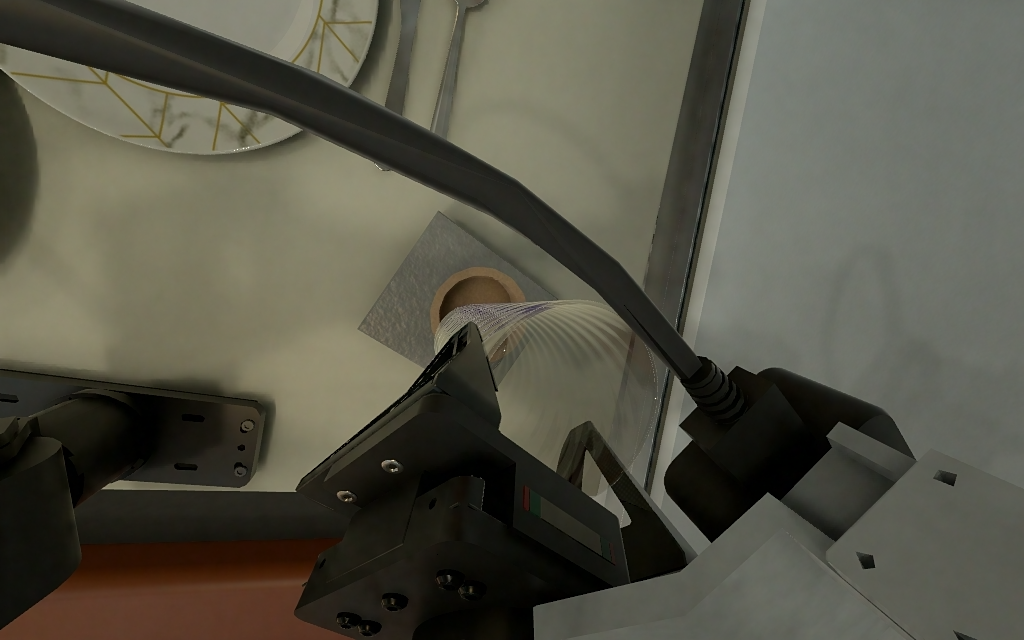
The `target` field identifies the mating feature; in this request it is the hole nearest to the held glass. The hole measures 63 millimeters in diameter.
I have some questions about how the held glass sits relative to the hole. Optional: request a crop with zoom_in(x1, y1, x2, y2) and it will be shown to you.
zoom_in(320, 230, 600, 510)
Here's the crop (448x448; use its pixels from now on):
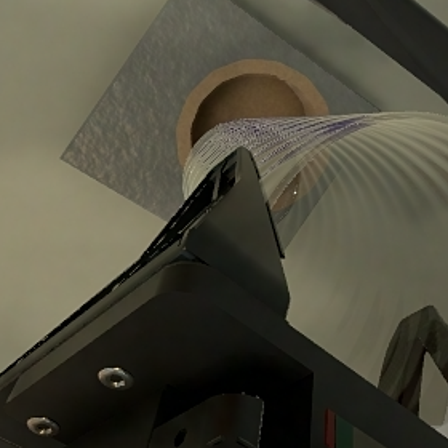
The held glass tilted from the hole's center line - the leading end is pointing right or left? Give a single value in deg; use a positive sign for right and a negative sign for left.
-8.5
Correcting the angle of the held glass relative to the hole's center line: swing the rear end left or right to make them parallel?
Left
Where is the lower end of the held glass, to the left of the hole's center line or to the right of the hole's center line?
Left
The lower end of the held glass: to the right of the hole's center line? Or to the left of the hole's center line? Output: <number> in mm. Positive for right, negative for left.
-7.9
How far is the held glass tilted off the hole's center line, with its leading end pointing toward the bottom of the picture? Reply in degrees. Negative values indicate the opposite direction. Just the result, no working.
2.5
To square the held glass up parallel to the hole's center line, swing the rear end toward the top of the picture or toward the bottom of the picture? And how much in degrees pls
2.5° down
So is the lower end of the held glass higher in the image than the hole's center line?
No
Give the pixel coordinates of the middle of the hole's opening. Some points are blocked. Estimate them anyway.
x=256, y=138
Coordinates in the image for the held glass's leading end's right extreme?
x=299, y=174
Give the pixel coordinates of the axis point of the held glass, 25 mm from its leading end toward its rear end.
x=258, y=188
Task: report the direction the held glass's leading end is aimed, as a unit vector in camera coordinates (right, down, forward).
[-0.37, -0.12, 0.92]
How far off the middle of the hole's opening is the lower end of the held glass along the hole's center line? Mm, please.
Can't tell exactly when looking along the axis: probably 0 to 11 mm. A look from the side would help.
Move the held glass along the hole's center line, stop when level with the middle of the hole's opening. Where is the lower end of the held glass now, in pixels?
x=241, y=175
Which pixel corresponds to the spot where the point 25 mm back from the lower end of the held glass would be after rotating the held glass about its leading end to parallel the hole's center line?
x=249, y=191
